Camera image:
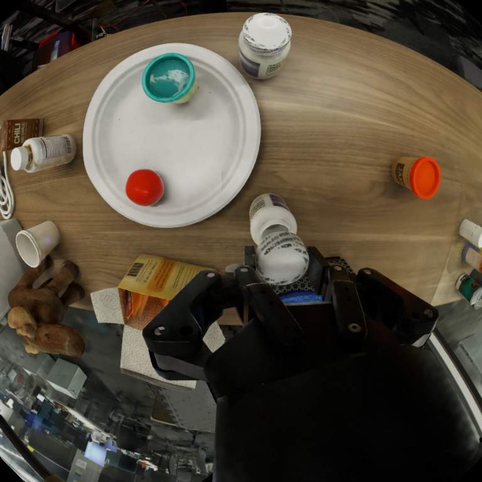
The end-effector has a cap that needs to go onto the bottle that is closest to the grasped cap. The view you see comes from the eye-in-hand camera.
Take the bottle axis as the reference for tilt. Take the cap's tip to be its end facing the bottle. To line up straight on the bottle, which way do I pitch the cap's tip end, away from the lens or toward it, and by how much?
Away from the lens, 7°

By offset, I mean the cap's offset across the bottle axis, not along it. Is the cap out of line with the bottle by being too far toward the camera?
Yes
